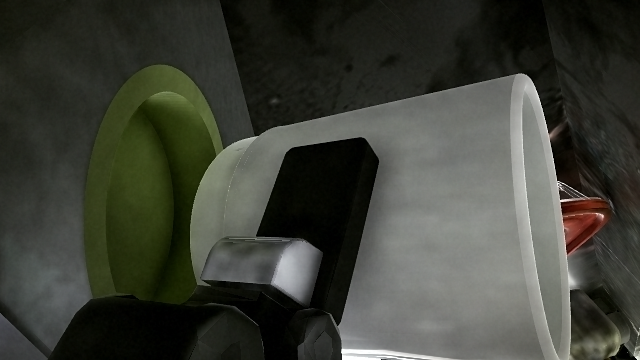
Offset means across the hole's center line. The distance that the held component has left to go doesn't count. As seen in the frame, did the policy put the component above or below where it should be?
Below
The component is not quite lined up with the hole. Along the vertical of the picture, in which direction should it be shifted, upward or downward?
Upward
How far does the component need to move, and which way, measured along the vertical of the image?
7.5 mm toward the top
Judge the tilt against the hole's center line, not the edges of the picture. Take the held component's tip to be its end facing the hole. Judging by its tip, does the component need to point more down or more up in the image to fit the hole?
up
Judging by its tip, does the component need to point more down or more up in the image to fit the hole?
up
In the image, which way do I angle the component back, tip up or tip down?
Tip up
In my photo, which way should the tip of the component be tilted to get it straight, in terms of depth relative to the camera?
Toward the camera
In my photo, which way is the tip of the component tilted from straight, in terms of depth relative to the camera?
Away from the camera
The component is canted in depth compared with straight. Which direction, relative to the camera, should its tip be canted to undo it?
Toward the camera
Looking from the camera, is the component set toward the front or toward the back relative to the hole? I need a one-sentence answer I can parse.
It is set toward the back.
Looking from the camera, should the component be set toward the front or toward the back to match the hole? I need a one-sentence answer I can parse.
It should be set toward the front.
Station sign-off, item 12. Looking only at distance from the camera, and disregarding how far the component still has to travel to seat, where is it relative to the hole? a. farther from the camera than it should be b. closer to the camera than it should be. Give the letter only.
a
